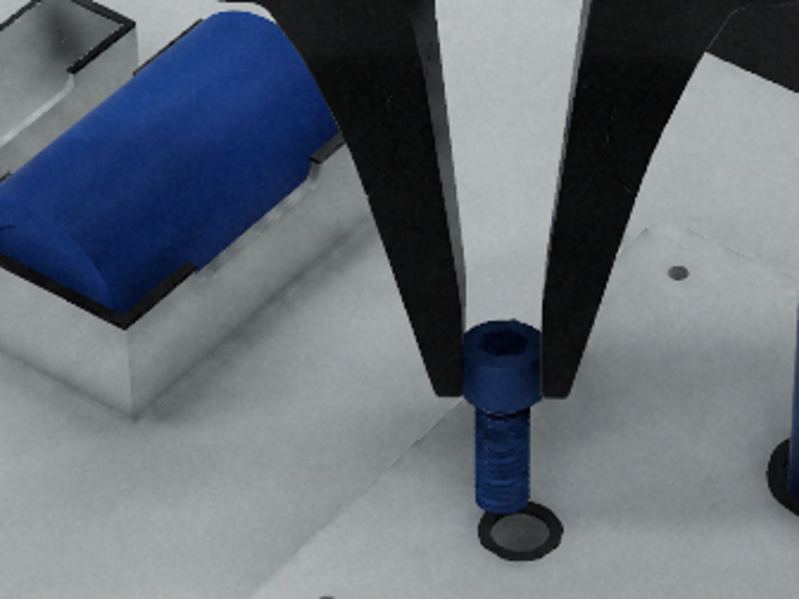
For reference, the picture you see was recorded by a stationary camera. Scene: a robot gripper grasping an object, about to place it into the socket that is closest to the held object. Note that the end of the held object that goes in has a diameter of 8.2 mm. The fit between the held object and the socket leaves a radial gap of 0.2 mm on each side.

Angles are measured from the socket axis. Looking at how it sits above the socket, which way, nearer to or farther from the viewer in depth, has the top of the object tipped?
Away from the viewer

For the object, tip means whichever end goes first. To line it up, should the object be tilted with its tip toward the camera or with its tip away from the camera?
Tilt it 8° with its tip away from the camera.

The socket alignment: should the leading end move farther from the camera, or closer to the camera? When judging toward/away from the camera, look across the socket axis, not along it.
closer

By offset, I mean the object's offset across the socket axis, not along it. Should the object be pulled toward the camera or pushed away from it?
pulled
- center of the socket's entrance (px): [520, 530]
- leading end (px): [502, 500]
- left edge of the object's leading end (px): [474, 500]
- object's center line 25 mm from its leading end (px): [503, 362]
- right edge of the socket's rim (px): [550, 530]
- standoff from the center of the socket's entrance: 1 mm
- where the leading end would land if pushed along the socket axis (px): [502, 506]
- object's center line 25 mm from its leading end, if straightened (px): [501, 377]
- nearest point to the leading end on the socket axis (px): [520, 524]
